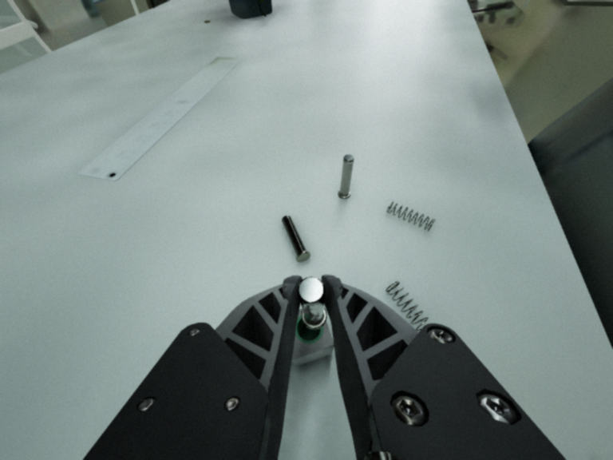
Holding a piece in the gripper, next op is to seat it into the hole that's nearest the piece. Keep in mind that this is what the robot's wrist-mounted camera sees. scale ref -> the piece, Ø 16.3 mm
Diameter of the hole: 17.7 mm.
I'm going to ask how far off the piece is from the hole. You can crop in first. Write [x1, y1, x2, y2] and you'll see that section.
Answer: [240, 240, 340, 340]
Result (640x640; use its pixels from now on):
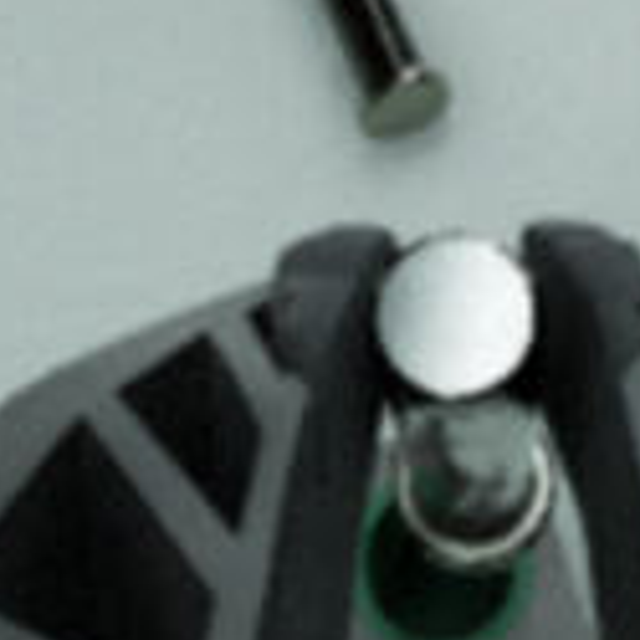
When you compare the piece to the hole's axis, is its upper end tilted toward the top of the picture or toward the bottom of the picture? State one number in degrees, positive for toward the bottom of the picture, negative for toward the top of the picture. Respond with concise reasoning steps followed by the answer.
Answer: Bottom at (473, 483)
50 mm back along its center line: (458, 348)
If it were straight, that would be at (464, 286)
The difference has a component of 60.7 px toward the bottom of the picture
At about 13.47 px/mm, that's 60.7 / 13.47 = 4.5 mm
Its upper end leans asin(4.5 / 50) = 5° that way, so its bottom points toward the top of the picture
Answer: 5
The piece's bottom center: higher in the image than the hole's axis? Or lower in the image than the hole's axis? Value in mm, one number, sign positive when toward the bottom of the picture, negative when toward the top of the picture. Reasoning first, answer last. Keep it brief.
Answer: Bottom at (473, 483), hole at (440, 560)
Gap along the axis ≈ 31.7 mm
Pushed straight in, it lands at (477, 561)
Its miss has a component of 1.2 px toward the bottom of the picture
Scale that way ≈ 9.08 px/mm
Offset = 1.2 / 9.08 = 0.1 mm
Answer: 0.1
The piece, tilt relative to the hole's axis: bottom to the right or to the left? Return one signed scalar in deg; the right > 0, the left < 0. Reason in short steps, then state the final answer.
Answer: Bottom at (473, 483)
50 mm back along its center line: (458, 348)
If it were straight, that would be at (464, 286)
The difference has a component of 6.8 px to the left
At about 14.01 px/mm, that's 6.8 / 14.01 = 0.5 mm
Its upper end leans asin(0.5 / 50) = 1° that way, so its bottom points to the right
Answer: 1
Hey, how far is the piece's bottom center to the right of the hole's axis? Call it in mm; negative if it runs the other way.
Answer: 4.3
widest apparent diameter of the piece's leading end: 173 px
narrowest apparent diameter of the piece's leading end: 164 px
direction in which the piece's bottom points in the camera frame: [0.05, 0.50, 0.86]
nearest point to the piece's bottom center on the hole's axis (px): (430, 482)
